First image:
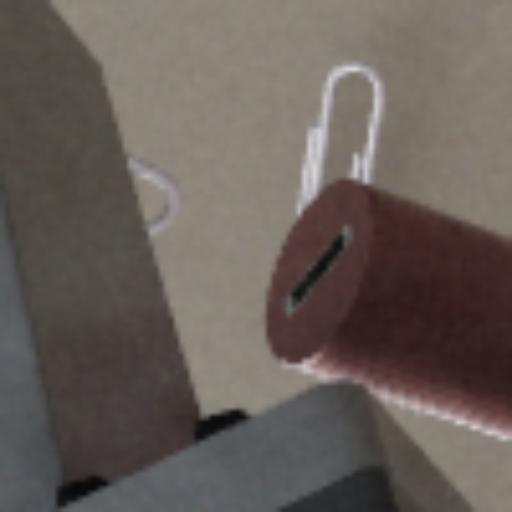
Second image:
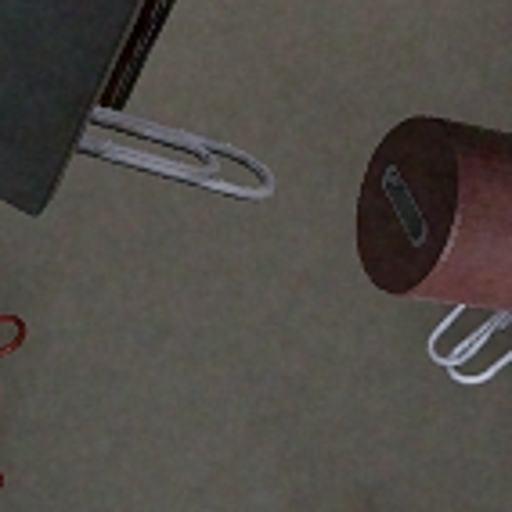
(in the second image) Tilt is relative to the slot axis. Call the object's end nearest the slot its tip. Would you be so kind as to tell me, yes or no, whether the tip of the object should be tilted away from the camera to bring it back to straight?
Yes
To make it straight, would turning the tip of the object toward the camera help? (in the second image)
No
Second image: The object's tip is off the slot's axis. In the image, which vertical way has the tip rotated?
Down
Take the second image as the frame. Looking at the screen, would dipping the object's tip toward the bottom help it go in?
No
